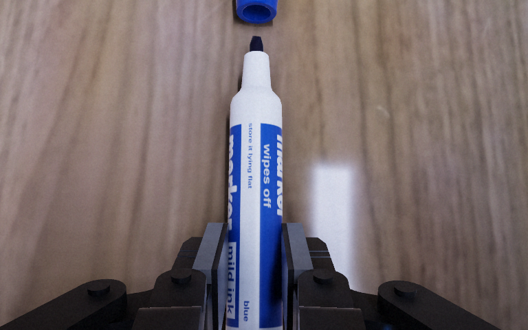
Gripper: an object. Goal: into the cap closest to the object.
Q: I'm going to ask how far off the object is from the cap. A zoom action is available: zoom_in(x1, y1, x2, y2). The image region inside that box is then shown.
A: zoom_in(180, 0, 350, 170)
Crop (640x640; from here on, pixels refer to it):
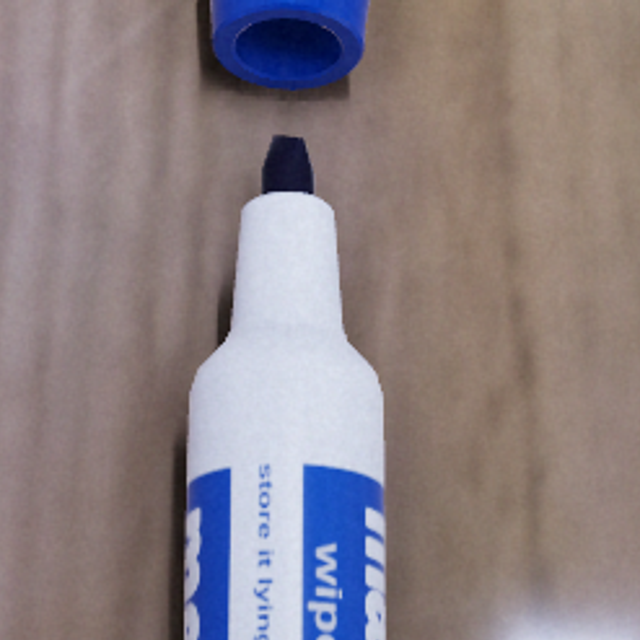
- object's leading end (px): (282, 129)
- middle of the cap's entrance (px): (288, 50)
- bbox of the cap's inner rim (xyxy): [235, 20, 341, 79]
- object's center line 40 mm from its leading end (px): (279, 532)
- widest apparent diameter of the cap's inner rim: 105 px
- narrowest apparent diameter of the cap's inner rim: 58 px
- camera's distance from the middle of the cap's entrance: 18.9 cm
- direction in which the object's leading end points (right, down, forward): [0.00, -0.98, 0.20]
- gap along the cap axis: 11.4 mm
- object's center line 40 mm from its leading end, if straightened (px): (269, 526)
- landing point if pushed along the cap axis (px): (286, 24)

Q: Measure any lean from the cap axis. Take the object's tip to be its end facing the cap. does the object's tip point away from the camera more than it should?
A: no

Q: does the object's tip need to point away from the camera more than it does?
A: yes

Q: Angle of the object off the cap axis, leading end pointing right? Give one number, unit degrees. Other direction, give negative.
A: -1

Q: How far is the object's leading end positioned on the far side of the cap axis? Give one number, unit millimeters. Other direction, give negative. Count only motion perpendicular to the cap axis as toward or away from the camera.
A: -4.6
